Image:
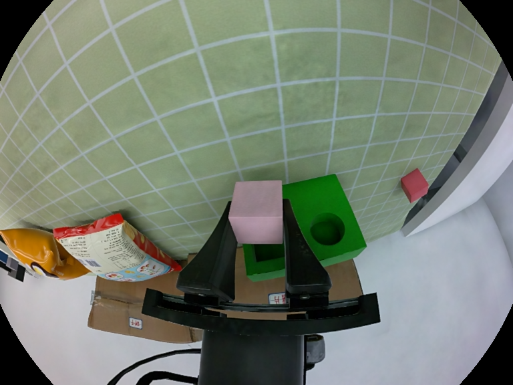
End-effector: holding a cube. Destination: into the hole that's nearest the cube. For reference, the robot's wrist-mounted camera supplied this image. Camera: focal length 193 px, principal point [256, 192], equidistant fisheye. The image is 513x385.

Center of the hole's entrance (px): [269, 241]
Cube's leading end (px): [261, 225]
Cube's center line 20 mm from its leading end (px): [258, 210]
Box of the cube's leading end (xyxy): [237, 209, 282, 244]
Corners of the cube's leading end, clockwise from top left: [242, 209], [282, 209], [282, 244], [237, 243]
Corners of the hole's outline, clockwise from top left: [249, 228], [284, 221], [292, 255], [253, 262]
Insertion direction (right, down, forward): [0.16, 0.57, 0.80]
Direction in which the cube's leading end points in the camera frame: [0.11, 0.70, 0.71]
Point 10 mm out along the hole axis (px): [268, 237]
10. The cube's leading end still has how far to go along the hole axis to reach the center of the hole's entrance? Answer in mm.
Unclear at this size: about 24 to 43 mm. A closer look would settle it.
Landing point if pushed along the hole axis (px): [265, 239]
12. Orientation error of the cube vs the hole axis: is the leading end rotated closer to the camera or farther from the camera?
Closer
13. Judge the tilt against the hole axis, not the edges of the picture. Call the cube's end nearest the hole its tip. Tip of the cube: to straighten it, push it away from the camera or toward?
Away
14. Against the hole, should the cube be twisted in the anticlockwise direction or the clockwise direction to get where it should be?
anticlockwise
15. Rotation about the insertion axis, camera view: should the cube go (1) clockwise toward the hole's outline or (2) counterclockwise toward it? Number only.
2
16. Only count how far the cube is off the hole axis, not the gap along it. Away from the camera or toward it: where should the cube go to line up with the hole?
Toward it
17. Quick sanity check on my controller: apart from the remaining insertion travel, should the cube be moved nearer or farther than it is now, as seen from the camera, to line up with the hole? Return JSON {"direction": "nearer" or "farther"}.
{"direction": "nearer"}
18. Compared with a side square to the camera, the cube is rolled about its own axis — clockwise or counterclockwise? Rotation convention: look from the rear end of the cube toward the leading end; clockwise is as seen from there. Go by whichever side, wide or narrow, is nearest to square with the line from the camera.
Clockwise
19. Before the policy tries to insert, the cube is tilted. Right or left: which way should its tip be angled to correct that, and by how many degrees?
Right, 5.0 degrees
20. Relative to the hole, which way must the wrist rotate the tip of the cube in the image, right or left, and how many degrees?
Right, 5.0 degrees
